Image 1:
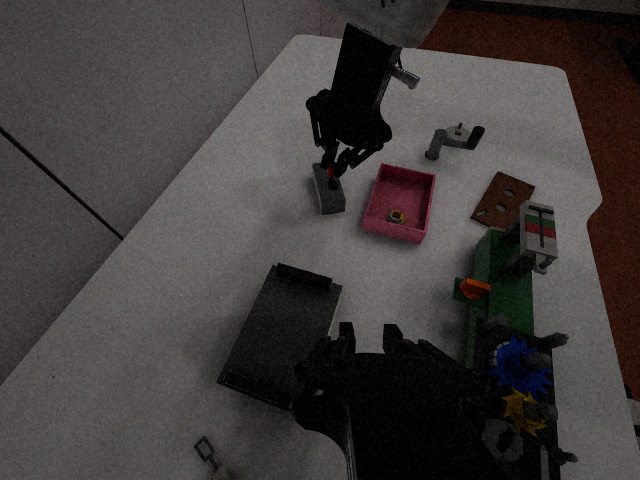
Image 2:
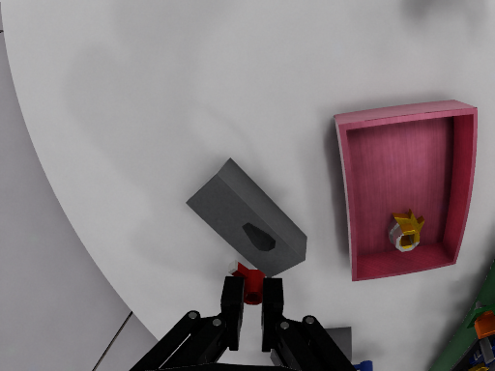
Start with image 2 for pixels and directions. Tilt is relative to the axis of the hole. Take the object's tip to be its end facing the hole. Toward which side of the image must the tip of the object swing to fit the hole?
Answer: Right

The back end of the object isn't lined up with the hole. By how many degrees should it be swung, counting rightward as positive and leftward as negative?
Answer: -10°

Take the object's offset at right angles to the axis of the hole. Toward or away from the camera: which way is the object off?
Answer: Away from the camera
